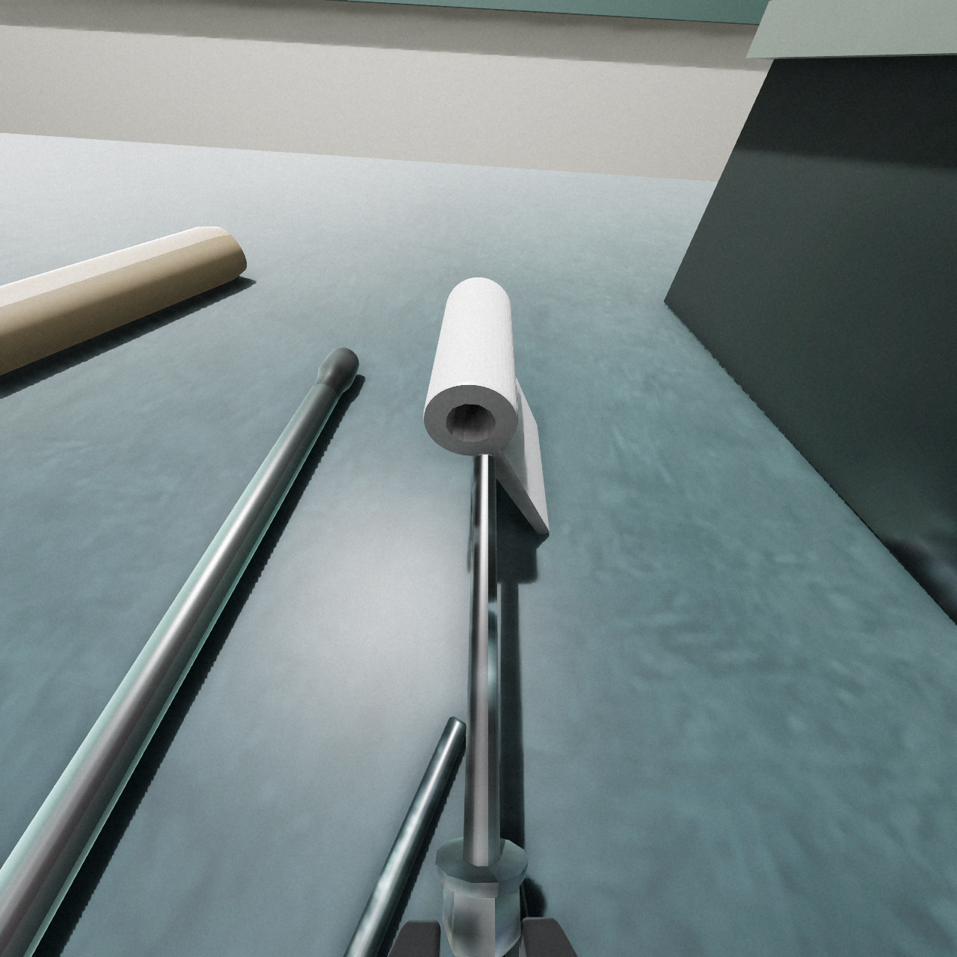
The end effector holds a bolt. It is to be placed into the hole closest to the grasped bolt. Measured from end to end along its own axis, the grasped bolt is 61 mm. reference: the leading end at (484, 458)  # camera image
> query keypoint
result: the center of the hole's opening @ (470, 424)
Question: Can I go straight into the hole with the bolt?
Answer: No. Swing the bolt's tail end 10 degrees toward the camera, pivoting on its leading end. Shift the bolt 3.0 mm left and 4.9 mm toward the camera. Then push it straight in.
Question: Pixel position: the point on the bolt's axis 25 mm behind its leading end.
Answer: (483, 591)
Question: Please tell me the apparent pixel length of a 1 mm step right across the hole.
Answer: 5.2
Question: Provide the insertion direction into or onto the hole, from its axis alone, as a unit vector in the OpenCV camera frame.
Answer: [0.03, -0.78, 0.63]
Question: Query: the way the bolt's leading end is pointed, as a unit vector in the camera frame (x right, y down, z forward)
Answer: [0.02, -0.87, 0.48]
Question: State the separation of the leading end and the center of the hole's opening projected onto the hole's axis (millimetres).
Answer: 4.2 mm
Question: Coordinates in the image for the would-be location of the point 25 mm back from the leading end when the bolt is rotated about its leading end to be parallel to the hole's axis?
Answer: (480, 583)
